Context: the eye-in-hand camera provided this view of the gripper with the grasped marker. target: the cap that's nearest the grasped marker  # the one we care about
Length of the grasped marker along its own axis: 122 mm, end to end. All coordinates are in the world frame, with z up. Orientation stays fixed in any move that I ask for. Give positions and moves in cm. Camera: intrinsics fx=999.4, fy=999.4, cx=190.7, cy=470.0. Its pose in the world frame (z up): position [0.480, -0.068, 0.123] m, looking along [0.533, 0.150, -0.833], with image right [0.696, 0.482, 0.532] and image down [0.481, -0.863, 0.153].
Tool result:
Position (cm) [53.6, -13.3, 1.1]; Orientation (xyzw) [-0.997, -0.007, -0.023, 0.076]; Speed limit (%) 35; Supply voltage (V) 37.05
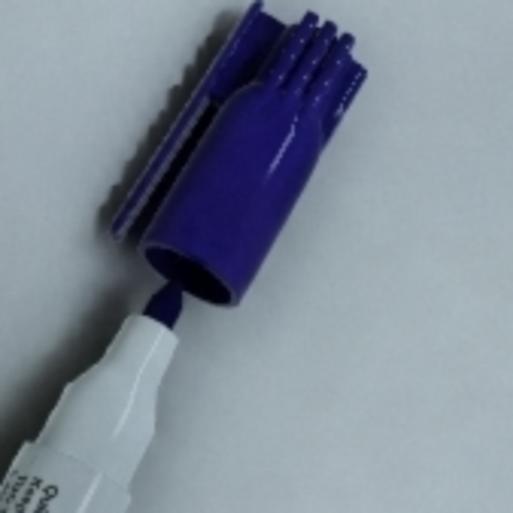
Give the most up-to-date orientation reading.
[-0.997, -0.007, -0.023, 0.076]

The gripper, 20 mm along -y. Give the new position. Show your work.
Now at [53.6, -13.3, 1.1]
Move by [0.0, -2.0, 0.0]
x: 53.6 + 0.0 = 53.6
y: -13.3 - 2.0 = -15.3
z: 1.1 + 0.0 = 1.1
Answer: [53.6, -15.3, 1.1]
